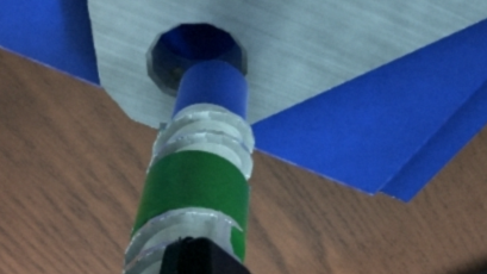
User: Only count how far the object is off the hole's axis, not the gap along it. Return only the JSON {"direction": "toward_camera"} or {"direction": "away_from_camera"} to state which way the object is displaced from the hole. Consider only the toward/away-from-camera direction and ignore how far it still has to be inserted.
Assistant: {"direction": "away_from_camera"}

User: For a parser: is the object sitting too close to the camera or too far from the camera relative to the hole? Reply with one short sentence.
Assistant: It is too far from the camera.

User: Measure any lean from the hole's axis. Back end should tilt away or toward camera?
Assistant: away

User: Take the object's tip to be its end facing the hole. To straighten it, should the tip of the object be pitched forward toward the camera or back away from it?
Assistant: The tip should be pitched forward toward the camera.

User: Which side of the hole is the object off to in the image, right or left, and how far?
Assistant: Right, 4 mm

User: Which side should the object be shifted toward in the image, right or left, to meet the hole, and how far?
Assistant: Left, 4 mm

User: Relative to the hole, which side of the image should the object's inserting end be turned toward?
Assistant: Left

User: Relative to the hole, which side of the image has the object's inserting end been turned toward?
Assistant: Right
